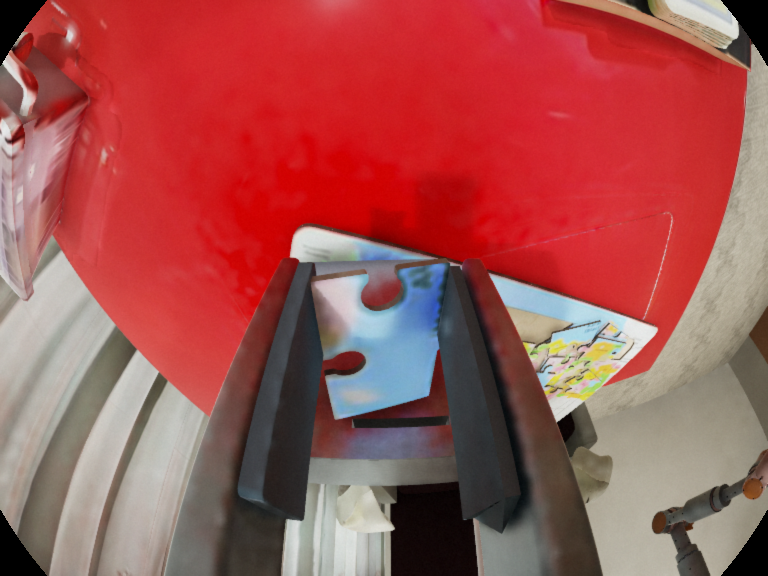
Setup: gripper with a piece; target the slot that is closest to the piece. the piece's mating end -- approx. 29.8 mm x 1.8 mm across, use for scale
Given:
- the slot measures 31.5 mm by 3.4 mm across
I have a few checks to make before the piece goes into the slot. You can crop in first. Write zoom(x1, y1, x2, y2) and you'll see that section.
zoom(230, 250, 460, 480)
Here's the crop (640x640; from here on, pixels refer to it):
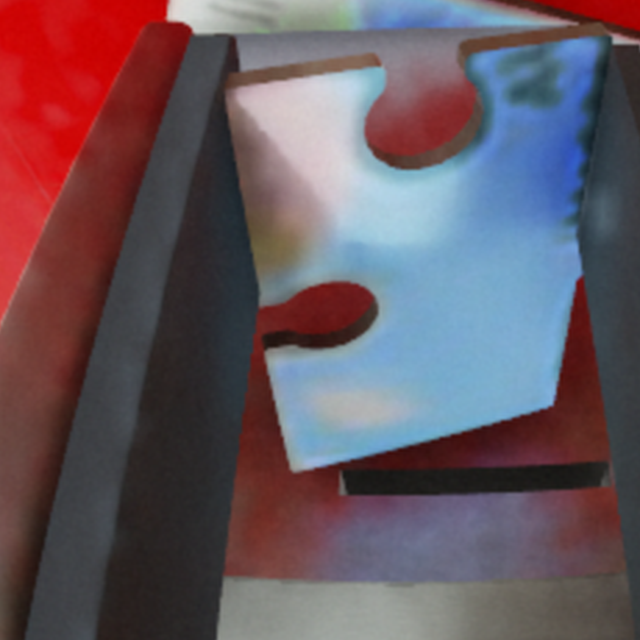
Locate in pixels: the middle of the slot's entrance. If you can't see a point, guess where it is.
(475, 480)
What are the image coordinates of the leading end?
(420, 438)
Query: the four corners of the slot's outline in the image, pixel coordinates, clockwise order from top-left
(340, 468), (608, 460), (611, 486), (338, 495)
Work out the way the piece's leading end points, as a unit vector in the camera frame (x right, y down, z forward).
[-0.02, 0.80, 0.60]
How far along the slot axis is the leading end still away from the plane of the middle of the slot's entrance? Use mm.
7.4 mm
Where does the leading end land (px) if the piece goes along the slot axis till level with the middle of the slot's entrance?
(422, 467)
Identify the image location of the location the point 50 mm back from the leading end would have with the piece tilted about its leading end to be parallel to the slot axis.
(394, 78)
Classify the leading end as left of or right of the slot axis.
left
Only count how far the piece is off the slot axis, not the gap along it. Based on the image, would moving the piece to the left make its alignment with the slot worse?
Yes
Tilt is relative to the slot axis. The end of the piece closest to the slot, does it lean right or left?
It leans left.
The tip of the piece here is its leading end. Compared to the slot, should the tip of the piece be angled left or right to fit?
Right.
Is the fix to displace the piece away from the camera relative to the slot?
No
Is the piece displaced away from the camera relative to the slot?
Yes
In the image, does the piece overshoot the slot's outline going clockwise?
No.
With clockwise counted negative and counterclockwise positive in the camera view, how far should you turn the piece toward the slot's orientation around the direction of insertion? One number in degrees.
-16°
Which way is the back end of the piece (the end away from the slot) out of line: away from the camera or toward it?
Away from the camera
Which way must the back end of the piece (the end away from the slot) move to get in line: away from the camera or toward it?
Toward it
